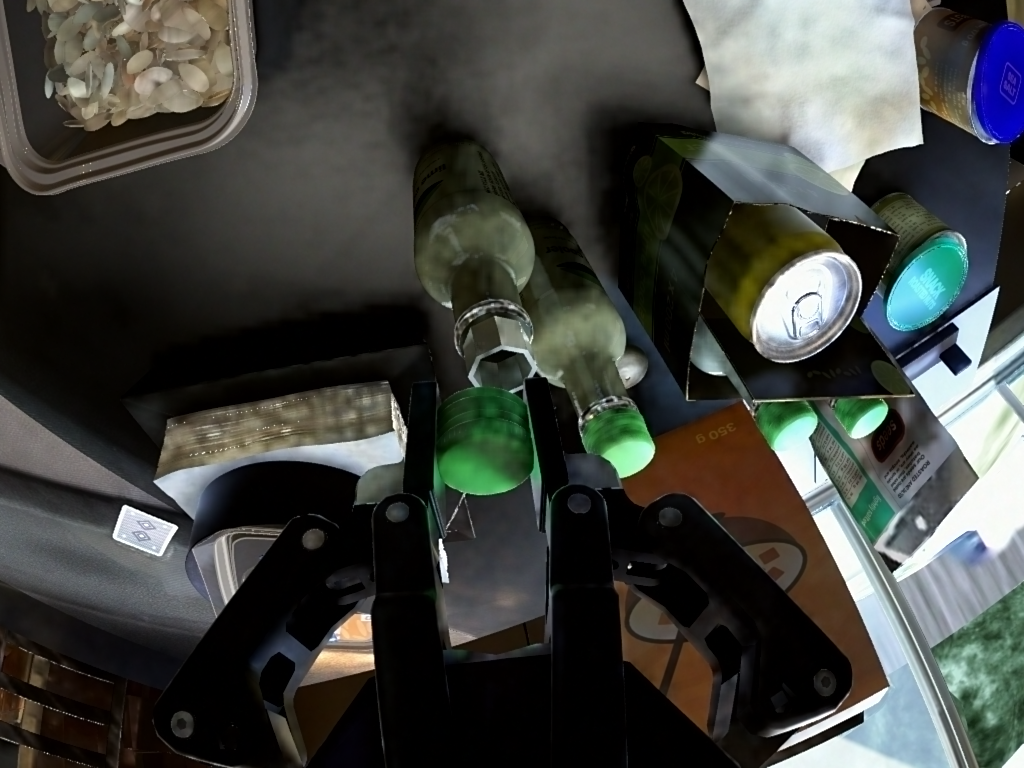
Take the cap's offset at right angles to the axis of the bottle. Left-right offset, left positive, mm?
8.3 mm
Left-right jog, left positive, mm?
-8.3 mm
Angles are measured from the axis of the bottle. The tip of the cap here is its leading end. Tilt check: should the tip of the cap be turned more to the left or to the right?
left
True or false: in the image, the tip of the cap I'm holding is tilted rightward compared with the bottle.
True
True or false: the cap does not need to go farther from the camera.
False
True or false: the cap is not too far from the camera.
True
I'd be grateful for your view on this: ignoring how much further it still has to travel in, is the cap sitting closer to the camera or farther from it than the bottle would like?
closer
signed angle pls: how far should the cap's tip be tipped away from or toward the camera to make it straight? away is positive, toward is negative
-2°
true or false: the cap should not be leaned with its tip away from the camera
true
